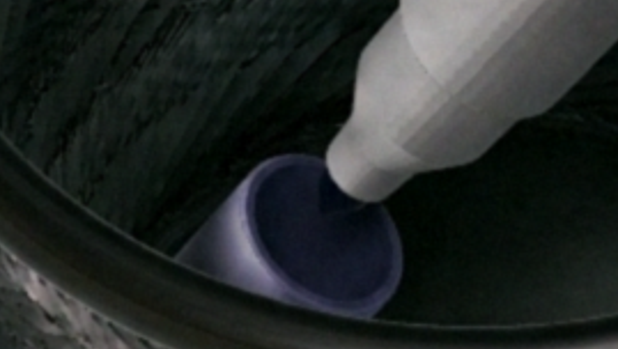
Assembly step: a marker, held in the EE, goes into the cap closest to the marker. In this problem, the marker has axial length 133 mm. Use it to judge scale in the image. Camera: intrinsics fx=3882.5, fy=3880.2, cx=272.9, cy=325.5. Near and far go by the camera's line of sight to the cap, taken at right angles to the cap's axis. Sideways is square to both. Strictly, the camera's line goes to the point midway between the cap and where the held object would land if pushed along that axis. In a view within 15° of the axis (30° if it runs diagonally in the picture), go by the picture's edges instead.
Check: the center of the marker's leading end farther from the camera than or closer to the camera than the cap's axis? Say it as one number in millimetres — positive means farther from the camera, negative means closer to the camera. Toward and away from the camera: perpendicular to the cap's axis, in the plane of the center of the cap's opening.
-1
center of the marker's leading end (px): (325, 206)
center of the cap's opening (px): (323, 232)
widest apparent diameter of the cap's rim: 161 px
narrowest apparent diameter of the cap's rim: 112 px
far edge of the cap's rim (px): (362, 191)
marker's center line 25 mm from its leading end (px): (477, 44)
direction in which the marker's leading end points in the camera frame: [-0.47, 0.49, 0.74]
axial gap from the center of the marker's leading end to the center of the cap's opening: 3 mm
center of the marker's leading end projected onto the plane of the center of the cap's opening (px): (304, 227)
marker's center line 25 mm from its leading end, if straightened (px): (482, 42)
